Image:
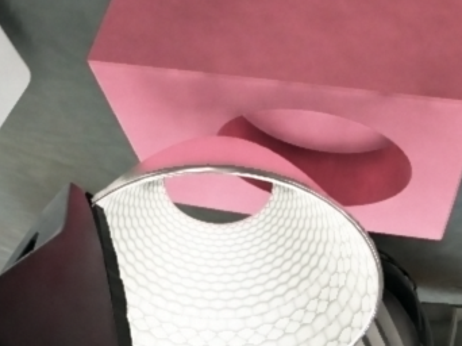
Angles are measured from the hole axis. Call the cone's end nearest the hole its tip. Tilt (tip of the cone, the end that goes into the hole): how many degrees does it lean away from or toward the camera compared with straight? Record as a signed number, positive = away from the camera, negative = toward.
28.1°
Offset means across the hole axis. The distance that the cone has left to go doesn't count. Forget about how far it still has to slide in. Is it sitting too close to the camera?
Yes
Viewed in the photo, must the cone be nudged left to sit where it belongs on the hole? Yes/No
No
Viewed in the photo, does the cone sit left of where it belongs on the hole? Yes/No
Yes
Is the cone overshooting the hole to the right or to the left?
left
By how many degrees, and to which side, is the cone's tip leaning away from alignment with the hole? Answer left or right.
9.5 degrees, left
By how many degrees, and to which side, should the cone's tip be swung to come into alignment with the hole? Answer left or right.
9.5 degrees, right
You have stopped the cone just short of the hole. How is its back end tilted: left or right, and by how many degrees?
Right, 9.5°
